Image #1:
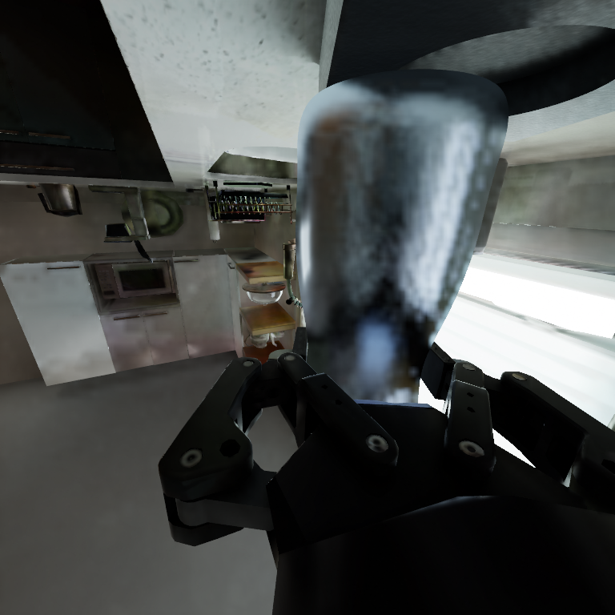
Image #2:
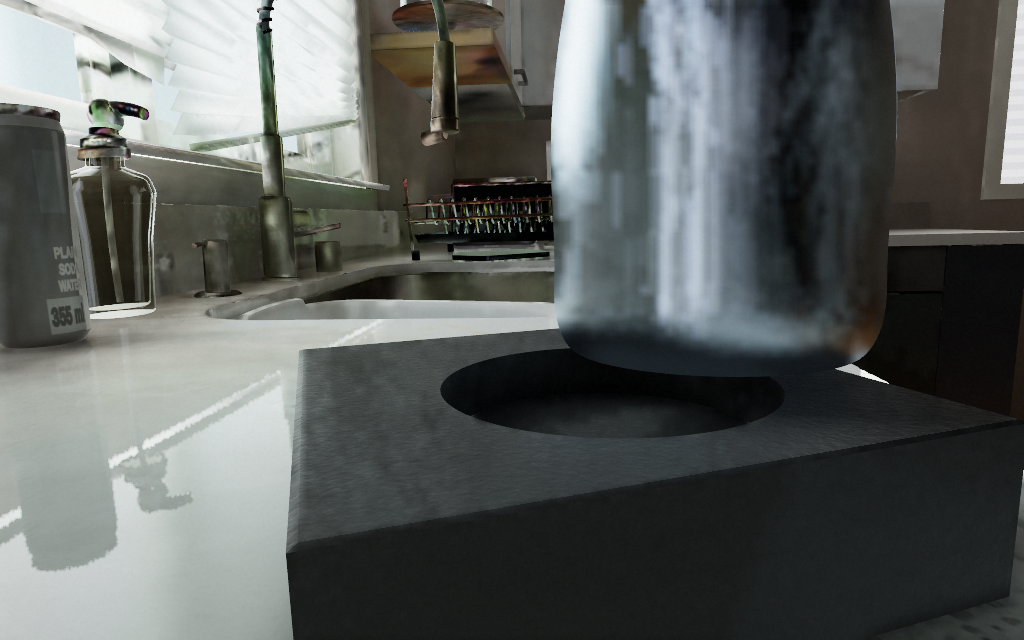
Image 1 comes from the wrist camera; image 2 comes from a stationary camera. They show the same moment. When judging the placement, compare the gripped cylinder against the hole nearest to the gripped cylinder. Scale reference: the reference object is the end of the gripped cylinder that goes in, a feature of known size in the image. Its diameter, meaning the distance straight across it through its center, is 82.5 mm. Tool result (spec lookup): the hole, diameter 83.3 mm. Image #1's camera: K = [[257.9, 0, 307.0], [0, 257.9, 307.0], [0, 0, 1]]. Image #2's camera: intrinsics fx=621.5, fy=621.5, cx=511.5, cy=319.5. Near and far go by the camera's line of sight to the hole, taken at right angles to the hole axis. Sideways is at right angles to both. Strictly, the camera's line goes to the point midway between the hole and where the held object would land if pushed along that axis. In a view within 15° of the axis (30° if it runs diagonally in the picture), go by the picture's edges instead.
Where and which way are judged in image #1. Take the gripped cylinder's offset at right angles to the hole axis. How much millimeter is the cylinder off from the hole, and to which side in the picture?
30.6 mm to the left
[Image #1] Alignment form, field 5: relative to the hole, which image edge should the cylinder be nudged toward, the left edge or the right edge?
Right edge
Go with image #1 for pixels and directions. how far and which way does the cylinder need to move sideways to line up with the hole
30.6 mm right
